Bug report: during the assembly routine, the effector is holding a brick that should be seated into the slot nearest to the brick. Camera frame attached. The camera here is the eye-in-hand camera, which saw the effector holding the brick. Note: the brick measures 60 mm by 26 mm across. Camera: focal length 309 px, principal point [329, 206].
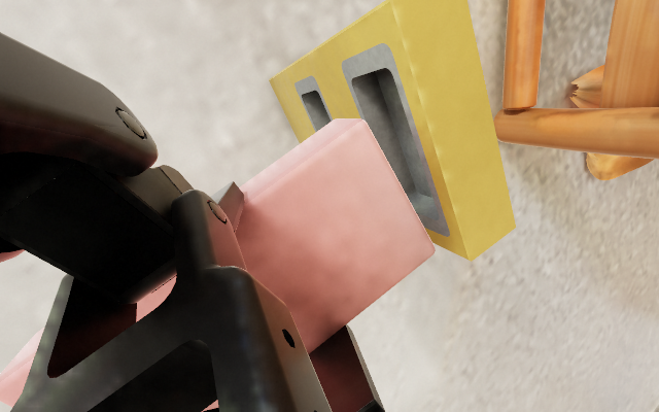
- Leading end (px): [389, 184]
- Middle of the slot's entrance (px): [394, 150]
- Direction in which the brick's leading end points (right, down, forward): [0.80, -0.60, 0.10]
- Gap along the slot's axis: 14 mm
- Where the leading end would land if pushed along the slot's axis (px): [417, 166]
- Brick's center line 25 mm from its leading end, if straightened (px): [334, 218]

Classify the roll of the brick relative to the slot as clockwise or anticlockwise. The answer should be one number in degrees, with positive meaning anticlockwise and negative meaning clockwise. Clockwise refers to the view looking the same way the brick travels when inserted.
1

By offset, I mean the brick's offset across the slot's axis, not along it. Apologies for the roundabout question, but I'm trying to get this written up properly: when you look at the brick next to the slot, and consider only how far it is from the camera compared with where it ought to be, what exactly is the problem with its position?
It's too close to the camera

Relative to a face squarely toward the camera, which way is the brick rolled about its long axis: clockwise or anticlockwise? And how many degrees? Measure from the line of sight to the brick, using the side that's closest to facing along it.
27° clockwise

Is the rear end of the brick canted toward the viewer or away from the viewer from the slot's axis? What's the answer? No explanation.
Away

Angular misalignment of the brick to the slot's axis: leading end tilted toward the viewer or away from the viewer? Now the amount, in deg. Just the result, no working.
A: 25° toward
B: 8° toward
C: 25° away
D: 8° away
B

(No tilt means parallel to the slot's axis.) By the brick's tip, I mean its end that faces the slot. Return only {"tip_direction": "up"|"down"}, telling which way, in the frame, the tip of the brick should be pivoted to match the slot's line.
{"tip_direction": "down"}

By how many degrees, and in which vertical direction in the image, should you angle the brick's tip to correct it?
5° down

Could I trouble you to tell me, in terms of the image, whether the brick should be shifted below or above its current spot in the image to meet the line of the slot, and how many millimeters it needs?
Above, 10 mm

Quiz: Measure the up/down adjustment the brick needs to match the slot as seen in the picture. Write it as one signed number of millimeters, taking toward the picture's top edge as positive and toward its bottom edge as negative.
+10 mm
